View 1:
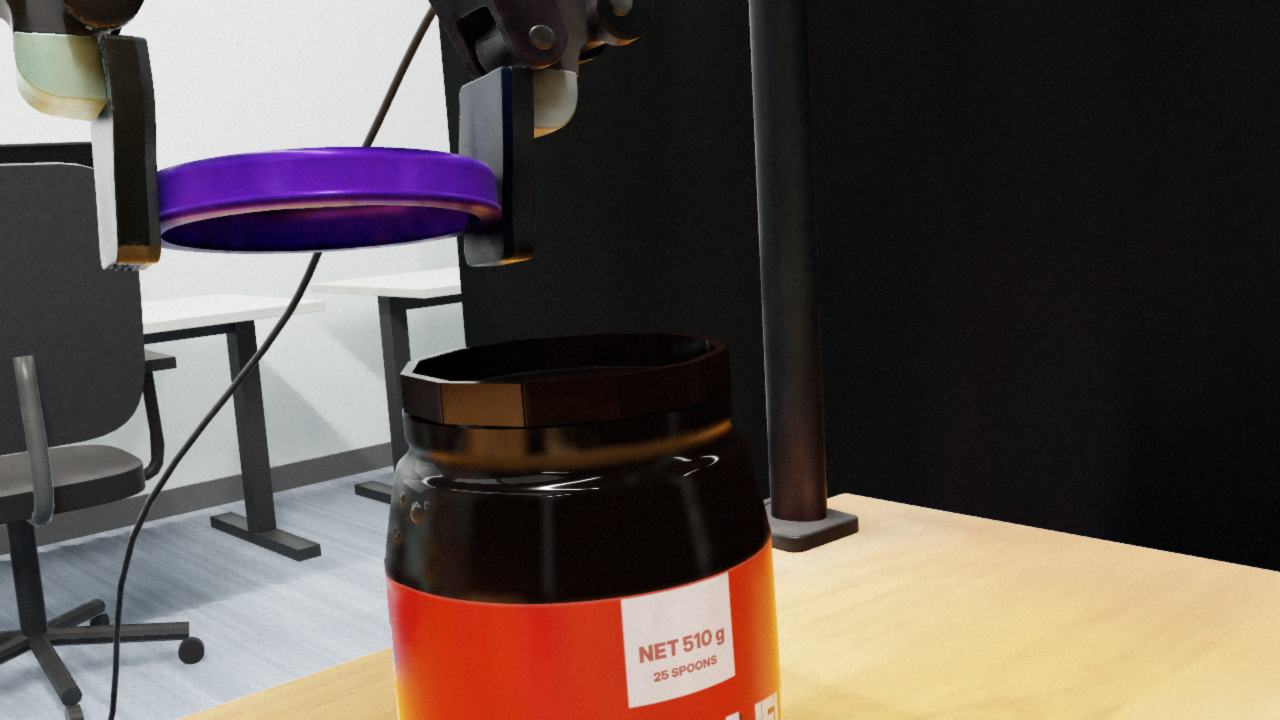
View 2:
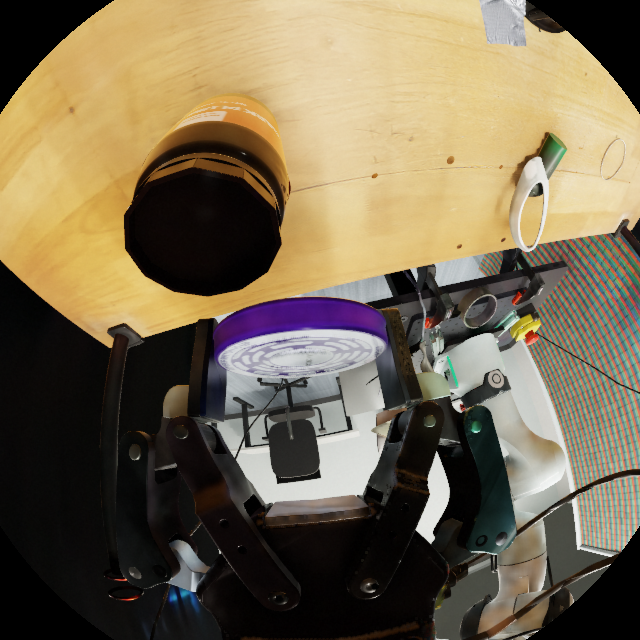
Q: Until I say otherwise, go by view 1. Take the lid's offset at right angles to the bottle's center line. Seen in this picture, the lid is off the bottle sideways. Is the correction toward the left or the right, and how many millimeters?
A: Toward the right, 41.8 mm
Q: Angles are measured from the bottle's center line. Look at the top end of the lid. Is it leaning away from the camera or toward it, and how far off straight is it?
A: Away from the camera, 9.5 degrees
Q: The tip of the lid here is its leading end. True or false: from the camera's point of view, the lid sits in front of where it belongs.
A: False
